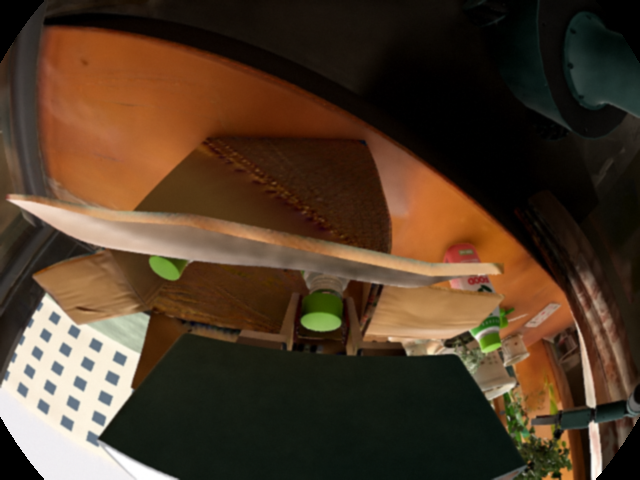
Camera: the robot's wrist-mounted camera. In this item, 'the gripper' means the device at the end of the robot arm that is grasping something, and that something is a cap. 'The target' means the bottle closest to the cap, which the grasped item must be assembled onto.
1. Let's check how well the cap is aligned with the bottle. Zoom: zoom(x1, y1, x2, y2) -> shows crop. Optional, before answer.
zoom(270, 260, 370, 360)
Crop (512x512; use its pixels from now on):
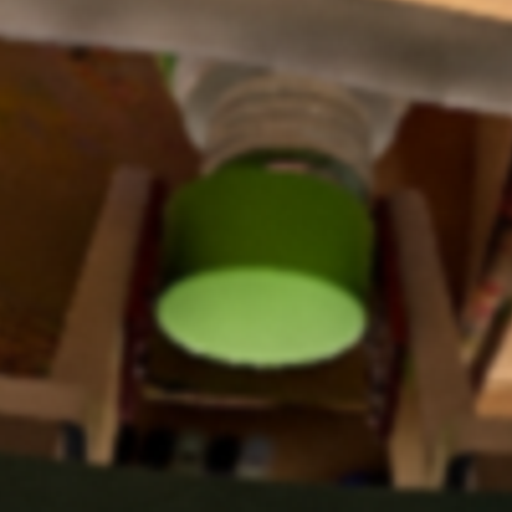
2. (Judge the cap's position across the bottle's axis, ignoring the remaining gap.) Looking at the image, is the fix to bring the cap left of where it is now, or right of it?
The fix is to bring it right.
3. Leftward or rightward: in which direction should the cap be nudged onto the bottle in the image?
Rightward
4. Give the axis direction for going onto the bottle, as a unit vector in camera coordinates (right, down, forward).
[0.06, -0.67, 0.74]
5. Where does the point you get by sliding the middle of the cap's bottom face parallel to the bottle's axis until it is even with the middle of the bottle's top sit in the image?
(268, 196)
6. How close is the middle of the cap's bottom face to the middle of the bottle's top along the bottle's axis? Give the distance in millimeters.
5 mm
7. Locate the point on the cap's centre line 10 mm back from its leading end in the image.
(263, 283)
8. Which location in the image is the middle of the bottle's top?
(286, 196)
